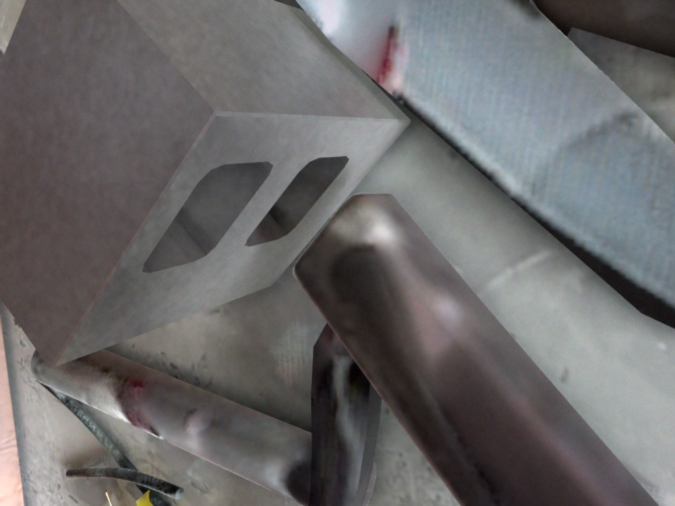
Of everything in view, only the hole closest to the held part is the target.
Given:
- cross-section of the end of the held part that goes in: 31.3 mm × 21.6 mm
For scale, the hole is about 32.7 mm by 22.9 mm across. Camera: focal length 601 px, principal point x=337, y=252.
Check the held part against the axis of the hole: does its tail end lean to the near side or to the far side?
Near side
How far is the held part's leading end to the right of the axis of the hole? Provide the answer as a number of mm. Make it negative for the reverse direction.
3.4
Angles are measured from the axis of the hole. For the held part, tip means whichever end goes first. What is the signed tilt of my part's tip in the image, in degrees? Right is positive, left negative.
2°
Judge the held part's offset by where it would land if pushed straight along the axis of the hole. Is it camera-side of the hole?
No.
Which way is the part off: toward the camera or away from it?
Away from the camera, 2.3 mm.
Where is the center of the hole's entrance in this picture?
x=297, y=201
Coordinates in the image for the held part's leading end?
x=339, y=230
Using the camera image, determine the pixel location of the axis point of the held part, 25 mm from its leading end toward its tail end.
x=398, y=302
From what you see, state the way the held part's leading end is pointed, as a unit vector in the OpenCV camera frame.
[-0.59, -0.74, 0.34]
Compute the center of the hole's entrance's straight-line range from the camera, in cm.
16.0 cm
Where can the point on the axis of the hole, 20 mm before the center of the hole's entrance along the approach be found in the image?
x=346, y=257
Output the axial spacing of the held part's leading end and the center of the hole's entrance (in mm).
12.8
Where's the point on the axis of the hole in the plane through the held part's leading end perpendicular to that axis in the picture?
x=328, y=237
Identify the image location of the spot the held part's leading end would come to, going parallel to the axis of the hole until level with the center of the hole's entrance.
x=308, y=195
